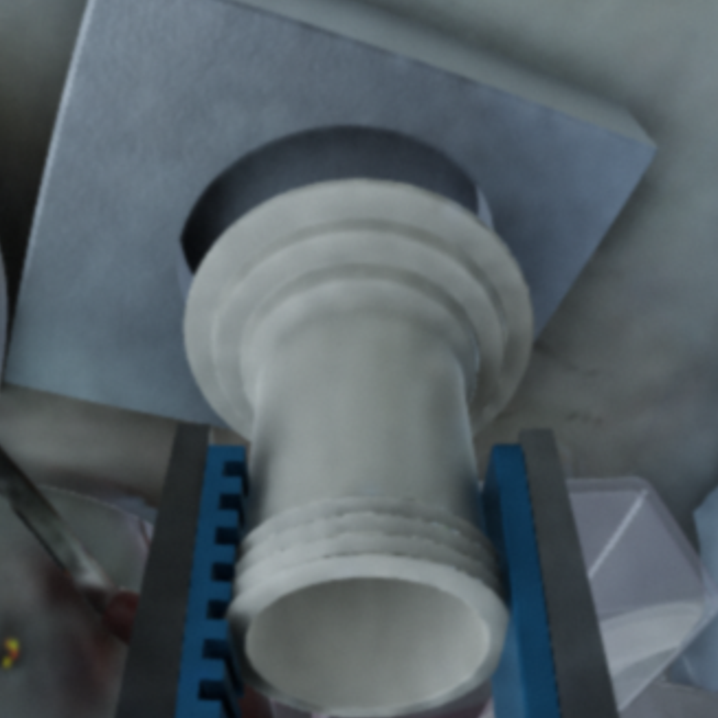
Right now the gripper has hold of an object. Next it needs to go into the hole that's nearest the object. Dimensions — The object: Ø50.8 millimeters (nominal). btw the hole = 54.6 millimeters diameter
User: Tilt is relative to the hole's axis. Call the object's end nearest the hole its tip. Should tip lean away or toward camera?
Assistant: toward
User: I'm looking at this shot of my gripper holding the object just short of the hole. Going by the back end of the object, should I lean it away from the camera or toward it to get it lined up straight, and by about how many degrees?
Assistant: Away from the camera, 9°
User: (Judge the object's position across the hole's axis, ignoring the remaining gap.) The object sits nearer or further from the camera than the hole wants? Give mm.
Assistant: Nearer, 5 mm.
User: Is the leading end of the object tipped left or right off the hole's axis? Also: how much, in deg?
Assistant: right, 6°
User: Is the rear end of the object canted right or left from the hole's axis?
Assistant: left
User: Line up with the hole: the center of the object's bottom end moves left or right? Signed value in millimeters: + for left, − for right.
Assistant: 1
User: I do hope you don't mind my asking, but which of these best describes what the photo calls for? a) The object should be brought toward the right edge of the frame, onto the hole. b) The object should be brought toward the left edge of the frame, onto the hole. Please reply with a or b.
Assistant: b
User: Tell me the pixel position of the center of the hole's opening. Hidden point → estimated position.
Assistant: (338,266)
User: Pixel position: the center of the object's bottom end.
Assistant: (359,337)
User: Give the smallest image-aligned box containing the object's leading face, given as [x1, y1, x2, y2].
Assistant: [185, 178, 531, 464]
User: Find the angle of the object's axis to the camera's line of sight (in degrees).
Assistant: 35°
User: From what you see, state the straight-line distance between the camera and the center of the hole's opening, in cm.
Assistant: 14.5 cm
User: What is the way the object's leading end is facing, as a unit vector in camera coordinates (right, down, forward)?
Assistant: [-0.04, -0.46, 0.88]
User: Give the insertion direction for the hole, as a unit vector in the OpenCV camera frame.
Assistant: [-0.16, -0.58, 0.80]
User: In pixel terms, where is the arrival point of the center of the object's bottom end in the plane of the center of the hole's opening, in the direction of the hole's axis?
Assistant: (340,242)
